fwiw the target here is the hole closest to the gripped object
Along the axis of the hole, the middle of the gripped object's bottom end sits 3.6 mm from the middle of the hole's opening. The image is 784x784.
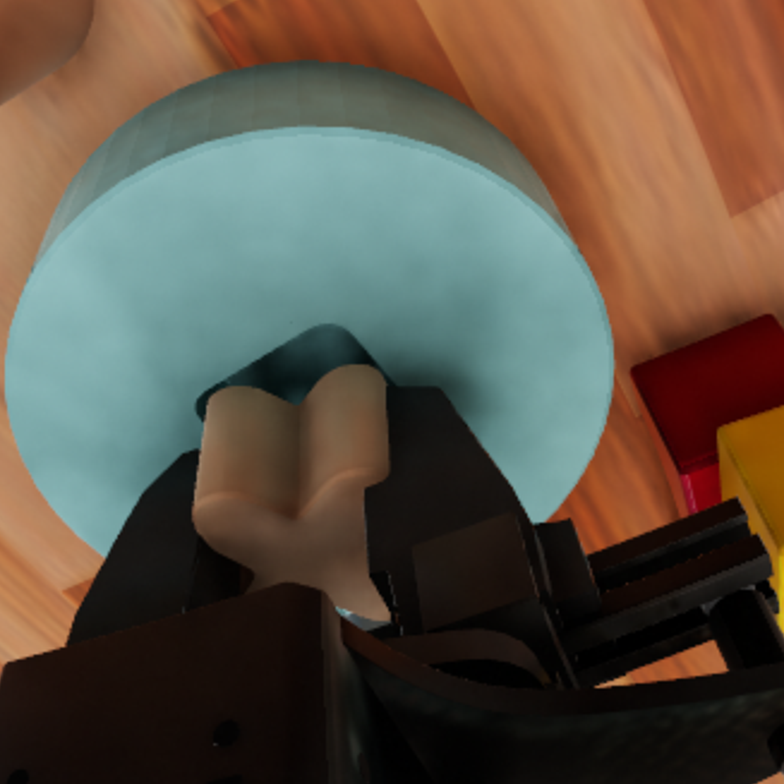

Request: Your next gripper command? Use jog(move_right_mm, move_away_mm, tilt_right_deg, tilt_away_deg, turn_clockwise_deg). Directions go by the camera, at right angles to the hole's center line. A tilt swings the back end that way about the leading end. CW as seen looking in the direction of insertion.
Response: jog(0.5, -2.8, 2, 5, -23)

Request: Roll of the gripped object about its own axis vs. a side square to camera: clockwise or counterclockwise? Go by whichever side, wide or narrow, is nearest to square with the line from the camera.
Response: Counterclockwise

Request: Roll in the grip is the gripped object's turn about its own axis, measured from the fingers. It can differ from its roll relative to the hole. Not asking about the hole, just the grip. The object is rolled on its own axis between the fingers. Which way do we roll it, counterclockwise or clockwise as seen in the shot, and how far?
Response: Counterclockwise, 10°

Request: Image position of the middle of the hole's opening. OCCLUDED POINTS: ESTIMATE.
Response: (312, 419)

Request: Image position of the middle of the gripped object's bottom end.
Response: (311, 449)

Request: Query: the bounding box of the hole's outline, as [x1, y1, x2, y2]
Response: [184, 311, 436, 511]

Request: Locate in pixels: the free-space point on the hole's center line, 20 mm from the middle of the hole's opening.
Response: (318, 513)

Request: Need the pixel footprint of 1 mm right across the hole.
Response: 6.8

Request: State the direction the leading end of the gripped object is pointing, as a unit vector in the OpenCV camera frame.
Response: [-0.07, -0.43, 0.90]

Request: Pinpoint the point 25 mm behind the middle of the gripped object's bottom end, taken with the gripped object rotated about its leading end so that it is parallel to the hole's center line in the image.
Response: (319, 575)

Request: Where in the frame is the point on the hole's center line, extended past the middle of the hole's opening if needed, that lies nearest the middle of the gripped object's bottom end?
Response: (313, 434)

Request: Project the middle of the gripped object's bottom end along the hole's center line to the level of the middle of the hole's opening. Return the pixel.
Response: (310, 433)

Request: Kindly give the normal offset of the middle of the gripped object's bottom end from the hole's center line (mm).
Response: 2.8 mm
